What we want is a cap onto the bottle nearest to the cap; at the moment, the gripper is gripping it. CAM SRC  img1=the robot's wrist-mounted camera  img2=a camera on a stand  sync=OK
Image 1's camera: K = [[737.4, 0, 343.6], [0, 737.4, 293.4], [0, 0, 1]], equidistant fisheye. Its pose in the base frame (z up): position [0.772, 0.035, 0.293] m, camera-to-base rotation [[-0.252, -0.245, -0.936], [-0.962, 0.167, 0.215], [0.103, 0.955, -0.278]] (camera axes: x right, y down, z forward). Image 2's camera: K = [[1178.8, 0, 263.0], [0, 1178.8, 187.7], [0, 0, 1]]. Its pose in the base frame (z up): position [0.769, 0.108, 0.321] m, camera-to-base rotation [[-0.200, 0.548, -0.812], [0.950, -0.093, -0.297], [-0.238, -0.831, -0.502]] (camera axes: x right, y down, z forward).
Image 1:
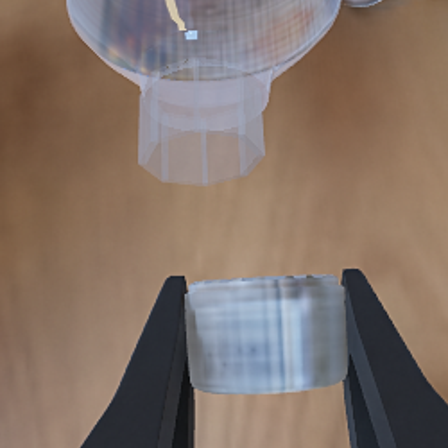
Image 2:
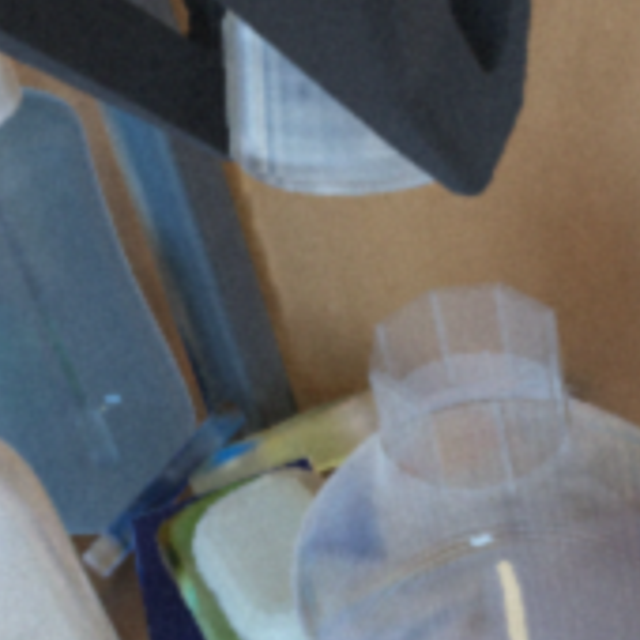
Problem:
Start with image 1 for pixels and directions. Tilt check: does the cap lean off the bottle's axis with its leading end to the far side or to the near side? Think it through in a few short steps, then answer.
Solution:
If it were straight, the cap would be seen about 72° from end-on
It's seen about 89° from end-on
Its rear end leans 89 - 72 = 17° to the far side, so its leading end points to the near side
So: Near side
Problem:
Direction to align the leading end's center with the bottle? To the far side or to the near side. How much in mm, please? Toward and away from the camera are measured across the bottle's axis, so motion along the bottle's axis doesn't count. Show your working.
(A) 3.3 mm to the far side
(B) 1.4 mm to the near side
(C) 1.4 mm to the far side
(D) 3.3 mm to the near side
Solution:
Image 1: leading end at [263, 278], bottle at [201, 159]
Image 2: leading end at [356, 161], bottle at [461, 341]
Let g be the gap along the axis, d the offset away from image 1's camera, and s the offset to the right in image 1
s ≈ 10.3 mm
In image 1 it looks 21.8 mm out along the axis: 0.89 g + 0.46 d - 0.02 s = 21.8
In image 2 it looks -7.9 mm across the axis (right is positive): 0.54 d - 0.84 s = -7.9
Solving: g = 24.0 mm, d = 1.4 mm
So: B
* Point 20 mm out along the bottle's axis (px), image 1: [205, 258]
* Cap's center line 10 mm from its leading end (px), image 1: [266, 333]
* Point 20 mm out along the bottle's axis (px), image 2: [434, 206]
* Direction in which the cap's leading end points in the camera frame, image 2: [0.07, 0.95, 0.31]
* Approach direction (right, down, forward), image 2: [0.24, 0.83, 0.50]
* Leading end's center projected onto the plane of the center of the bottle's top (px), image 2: [393, 319]
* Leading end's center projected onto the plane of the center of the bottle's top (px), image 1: [255, 159]
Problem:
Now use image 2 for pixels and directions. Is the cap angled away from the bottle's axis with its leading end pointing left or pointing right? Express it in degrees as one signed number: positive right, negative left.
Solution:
-10
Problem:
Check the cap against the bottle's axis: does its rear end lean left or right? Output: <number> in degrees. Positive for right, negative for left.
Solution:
+10
